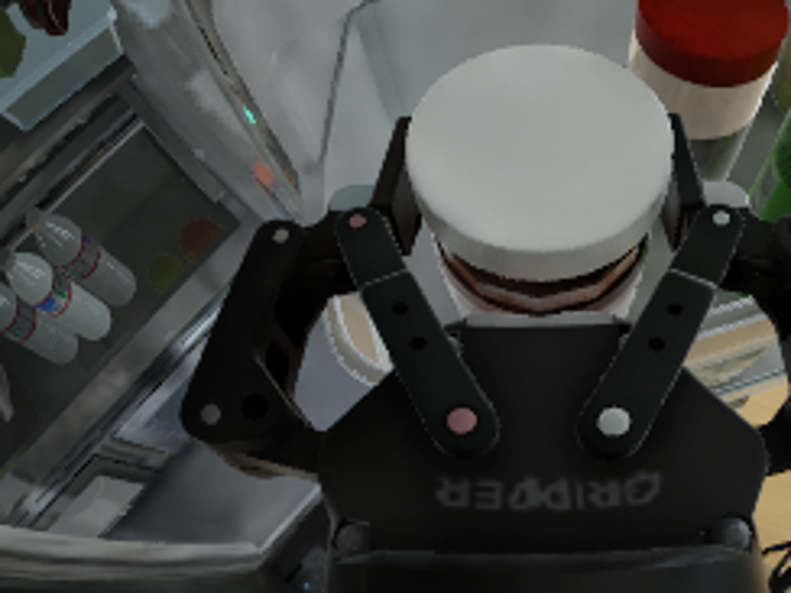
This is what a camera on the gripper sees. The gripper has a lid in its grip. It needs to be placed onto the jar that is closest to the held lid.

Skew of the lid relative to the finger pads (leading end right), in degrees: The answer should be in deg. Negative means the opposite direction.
0
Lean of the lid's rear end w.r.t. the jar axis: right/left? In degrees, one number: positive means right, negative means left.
1
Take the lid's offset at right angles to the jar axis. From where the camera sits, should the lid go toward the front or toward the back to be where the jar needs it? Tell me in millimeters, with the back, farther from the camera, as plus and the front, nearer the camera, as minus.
-2.6 mm
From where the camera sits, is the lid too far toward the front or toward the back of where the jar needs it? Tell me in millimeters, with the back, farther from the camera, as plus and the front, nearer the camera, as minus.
+2.6 mm
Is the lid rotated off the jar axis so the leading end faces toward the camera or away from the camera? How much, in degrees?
toward, 4 degrees
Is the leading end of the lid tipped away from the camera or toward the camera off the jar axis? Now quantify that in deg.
toward, 4 degrees
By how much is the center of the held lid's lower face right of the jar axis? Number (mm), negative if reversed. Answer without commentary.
0.2
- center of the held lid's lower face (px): (540, 166)
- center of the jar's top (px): (540, 195)
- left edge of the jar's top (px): (432, 197)
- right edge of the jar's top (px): (649, 190)
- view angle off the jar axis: 29 degrees
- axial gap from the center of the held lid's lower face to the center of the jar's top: 13.2 mm
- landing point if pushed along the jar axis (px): (540, 188)
